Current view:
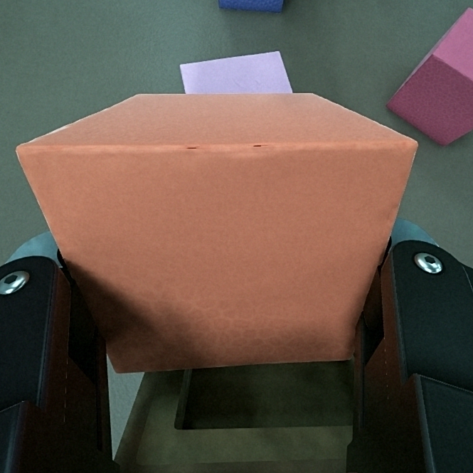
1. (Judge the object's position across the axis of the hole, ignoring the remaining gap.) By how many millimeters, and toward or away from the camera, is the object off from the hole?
1 mm away from the camera.
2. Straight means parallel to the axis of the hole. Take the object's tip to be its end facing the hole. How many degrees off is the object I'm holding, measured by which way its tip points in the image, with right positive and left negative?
2°
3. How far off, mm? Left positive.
18 mm
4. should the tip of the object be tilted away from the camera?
no
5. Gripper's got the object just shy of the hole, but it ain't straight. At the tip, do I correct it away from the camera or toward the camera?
Toward
